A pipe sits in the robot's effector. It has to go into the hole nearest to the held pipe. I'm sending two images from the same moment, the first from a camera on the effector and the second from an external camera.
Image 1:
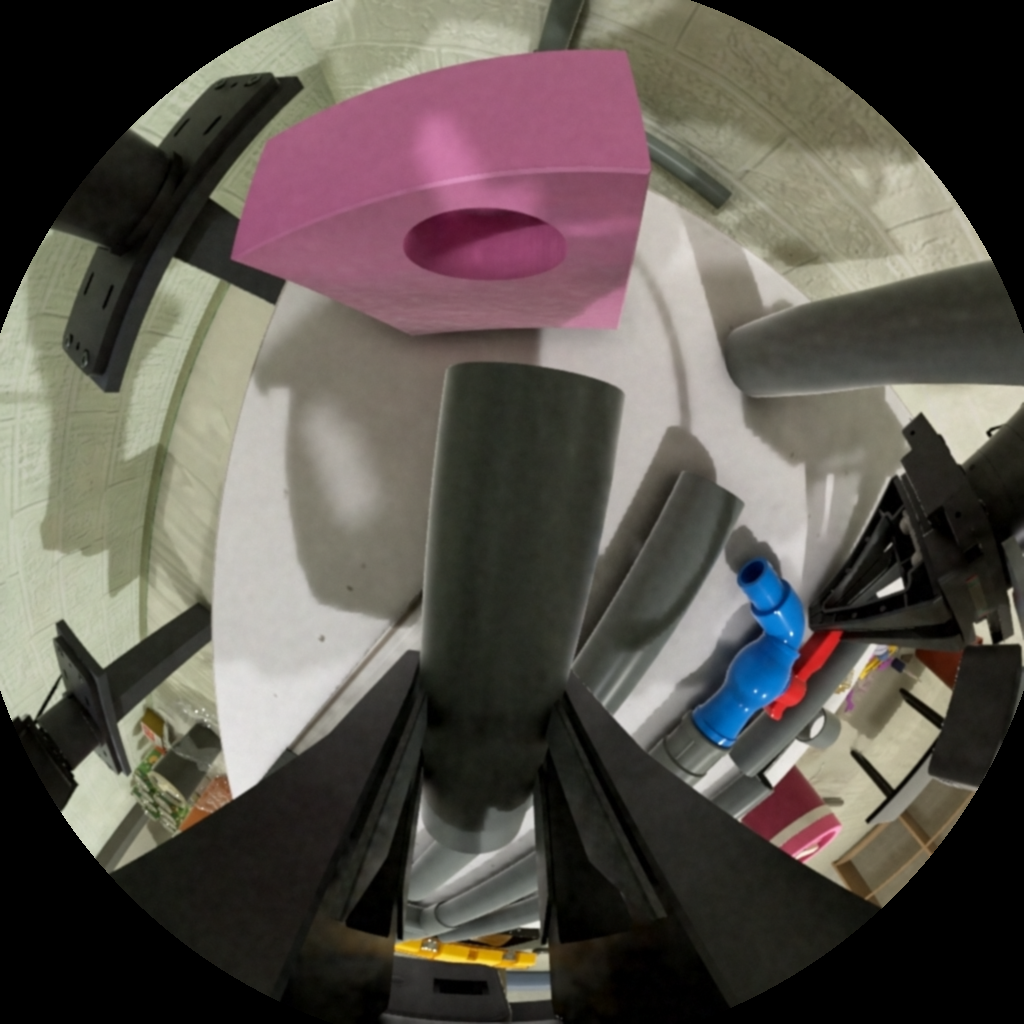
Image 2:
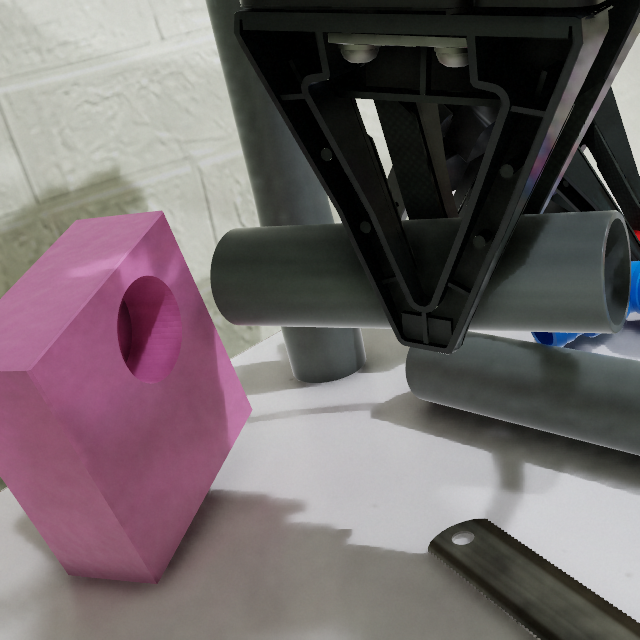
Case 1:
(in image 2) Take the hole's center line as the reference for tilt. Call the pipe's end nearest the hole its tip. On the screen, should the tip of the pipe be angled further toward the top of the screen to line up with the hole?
No
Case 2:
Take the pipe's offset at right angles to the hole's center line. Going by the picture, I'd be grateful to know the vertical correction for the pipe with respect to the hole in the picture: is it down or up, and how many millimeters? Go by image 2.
Down, 13.1 mm
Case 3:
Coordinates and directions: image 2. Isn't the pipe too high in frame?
Yes
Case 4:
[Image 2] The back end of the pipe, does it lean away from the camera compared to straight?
No
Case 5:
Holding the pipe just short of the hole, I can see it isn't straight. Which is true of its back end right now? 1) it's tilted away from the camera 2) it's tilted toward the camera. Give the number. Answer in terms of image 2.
2
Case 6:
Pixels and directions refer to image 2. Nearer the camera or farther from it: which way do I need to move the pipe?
Nearer the camera.
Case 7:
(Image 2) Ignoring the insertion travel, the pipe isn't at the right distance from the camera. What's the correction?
Bring it closer to the camera.
